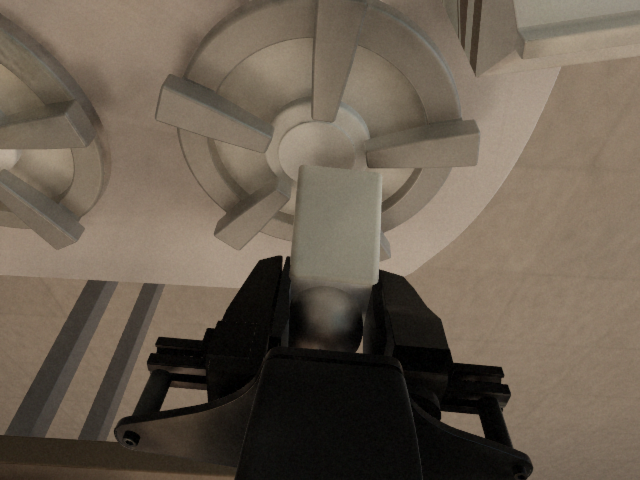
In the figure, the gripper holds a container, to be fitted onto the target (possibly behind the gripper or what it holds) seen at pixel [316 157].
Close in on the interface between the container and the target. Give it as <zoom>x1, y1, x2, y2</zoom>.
<zoom>190, 60, 510, 380</zoom>
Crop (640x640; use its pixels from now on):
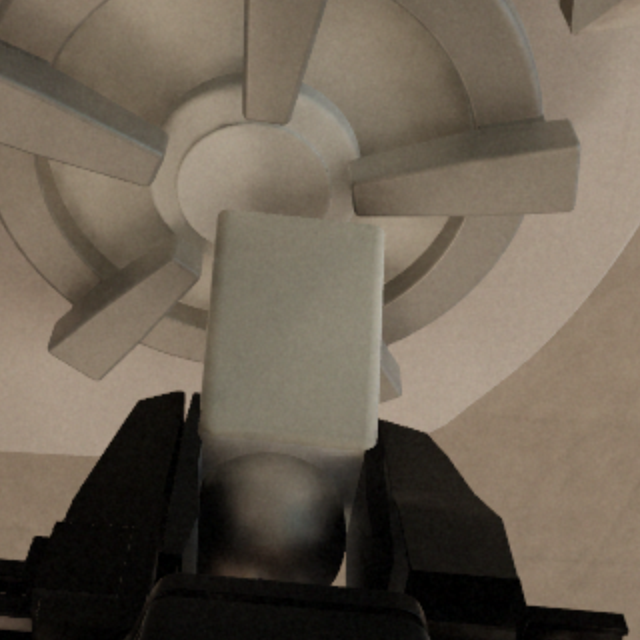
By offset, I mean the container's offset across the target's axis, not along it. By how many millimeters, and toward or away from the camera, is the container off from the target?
7.0 mm away from the camera.
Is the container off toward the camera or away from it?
away
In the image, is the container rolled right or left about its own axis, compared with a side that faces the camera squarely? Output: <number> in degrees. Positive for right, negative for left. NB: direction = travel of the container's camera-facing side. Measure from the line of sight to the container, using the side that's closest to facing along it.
4
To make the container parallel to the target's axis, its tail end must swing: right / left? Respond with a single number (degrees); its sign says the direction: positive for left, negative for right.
-1
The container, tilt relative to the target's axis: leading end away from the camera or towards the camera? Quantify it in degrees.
0 degrees
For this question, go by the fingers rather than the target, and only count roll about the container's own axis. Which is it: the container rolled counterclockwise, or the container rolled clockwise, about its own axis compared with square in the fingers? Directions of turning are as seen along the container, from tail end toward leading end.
Clockwise
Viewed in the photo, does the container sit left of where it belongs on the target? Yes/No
No
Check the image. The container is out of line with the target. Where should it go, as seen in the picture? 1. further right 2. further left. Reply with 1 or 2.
2
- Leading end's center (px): (292, 279)
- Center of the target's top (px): (253, 194)
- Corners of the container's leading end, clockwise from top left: (217, 206), (386, 225), (358, 343), (210, 327)
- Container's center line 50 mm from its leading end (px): (281, 463)
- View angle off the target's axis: 35 degrees
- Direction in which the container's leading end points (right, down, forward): [0.07, -0.72, 0.69]
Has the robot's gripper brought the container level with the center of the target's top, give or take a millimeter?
No
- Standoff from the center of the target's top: 21.1 mm
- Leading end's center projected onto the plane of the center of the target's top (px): (294, 221)
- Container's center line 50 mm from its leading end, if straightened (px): (287, 462)
